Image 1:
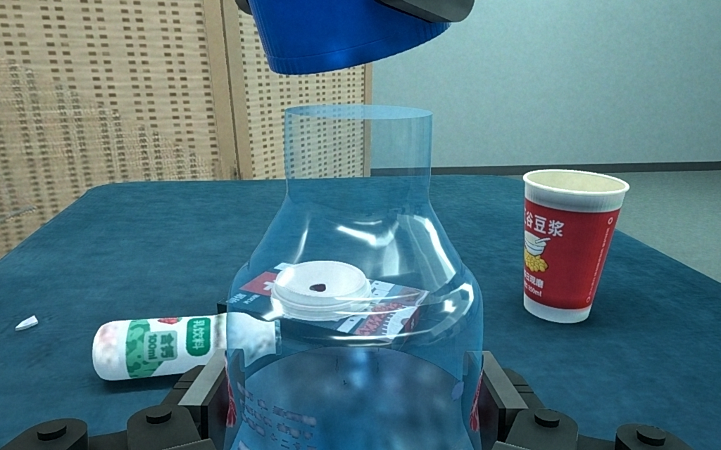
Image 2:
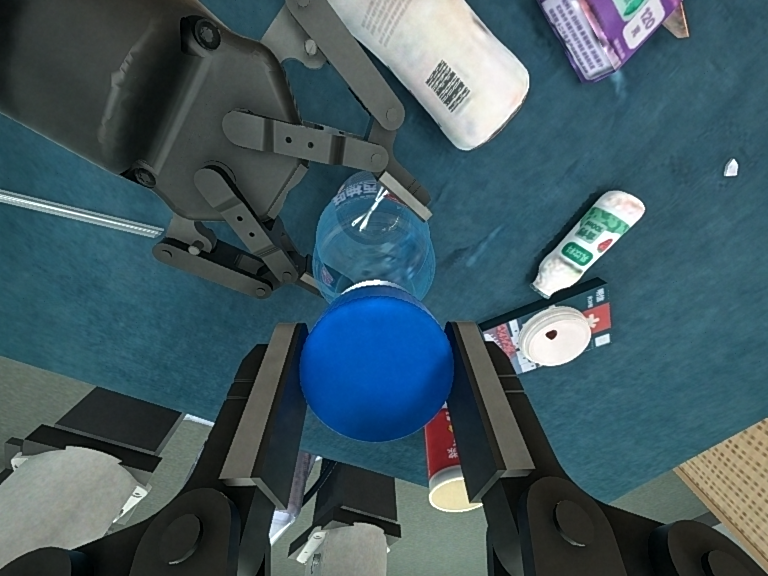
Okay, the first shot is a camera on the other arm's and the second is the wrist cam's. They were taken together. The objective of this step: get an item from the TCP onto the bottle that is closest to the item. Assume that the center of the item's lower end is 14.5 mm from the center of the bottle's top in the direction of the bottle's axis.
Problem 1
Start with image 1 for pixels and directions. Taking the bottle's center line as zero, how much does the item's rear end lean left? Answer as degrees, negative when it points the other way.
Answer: 14
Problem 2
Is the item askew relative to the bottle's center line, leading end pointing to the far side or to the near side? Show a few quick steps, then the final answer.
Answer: If it were straight, the item would be seen about 91° from end-on
It's seen about 79° from end-on
Its rear end leans 91 - 79 = 12° to the near side, so its leading end points to the far side
Answer: far side
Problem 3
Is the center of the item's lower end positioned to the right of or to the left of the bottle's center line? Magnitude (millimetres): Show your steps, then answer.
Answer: Leading end at [359, 42], bottle at [358, 110]
Gap along the axis ≈ 14.5 mm
Pushed straight on, it lands at [358, 110]
Its miss has a component of 0.4 px left
Scale that way ≈ 4.38 px/mm
Offset = 0.4 / 4.38 = 0.1 mm
Answer: left, 0.1 mm
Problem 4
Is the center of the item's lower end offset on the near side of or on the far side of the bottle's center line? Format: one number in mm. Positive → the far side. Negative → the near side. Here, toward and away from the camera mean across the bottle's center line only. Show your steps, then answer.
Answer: Image 1: leading end at [359, 42], bottle at [358, 110]
Image 2: leading end at [376, 345], bottle at [376, 320]
Let g be the gap along the axis, d the offset away from image 1's camera, and s the offset to the right in image 1
s ≈ -0.1 mm
In image 1 it looks 14.4 mm out along the axis: 0.99 g + 0.1 d = 14.4
In image 2 it looks -0.1 mm across the axis (right is positive): 0.75 d - 0.66 s = -0.1
Solving: g = 14.6 mm, d = -0.2 mm
Answer: -0.2
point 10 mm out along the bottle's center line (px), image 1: [359, 64]
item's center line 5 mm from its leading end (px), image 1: [353, 19]
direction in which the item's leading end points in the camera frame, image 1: [0.24, 0.83, 0.50]
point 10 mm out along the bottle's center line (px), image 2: [376, 337]
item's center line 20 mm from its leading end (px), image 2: [377, 374]
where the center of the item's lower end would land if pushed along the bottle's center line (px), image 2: [375, 319]
